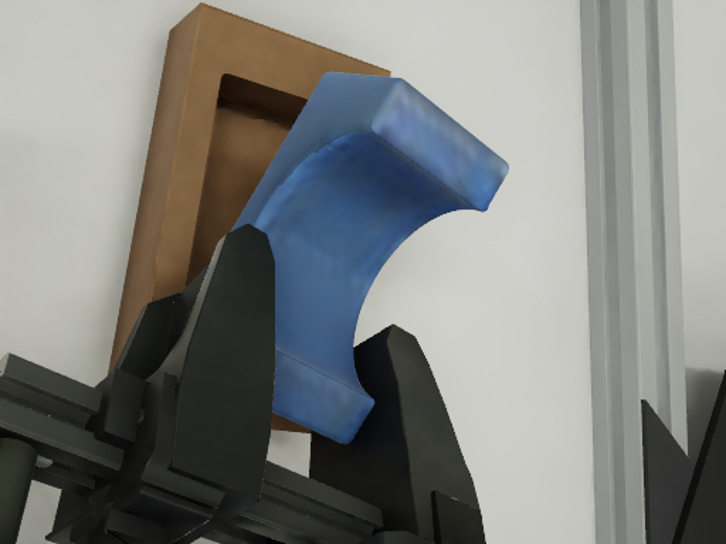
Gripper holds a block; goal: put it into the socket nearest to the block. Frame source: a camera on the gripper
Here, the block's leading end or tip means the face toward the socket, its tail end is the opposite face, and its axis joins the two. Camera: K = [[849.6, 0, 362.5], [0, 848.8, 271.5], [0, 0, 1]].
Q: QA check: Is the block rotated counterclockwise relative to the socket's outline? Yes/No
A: No

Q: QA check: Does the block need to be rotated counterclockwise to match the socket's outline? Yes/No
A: Yes

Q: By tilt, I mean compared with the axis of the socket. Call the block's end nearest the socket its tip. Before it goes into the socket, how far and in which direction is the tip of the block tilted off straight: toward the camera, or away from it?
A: 5° away from the camera

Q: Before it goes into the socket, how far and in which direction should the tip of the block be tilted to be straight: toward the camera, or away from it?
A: 5° toward the camera

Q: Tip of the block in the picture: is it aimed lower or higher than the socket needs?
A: higher

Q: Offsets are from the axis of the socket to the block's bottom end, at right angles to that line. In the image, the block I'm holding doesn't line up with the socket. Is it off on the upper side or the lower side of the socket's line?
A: lower

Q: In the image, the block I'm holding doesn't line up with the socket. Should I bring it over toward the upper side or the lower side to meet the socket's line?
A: upper
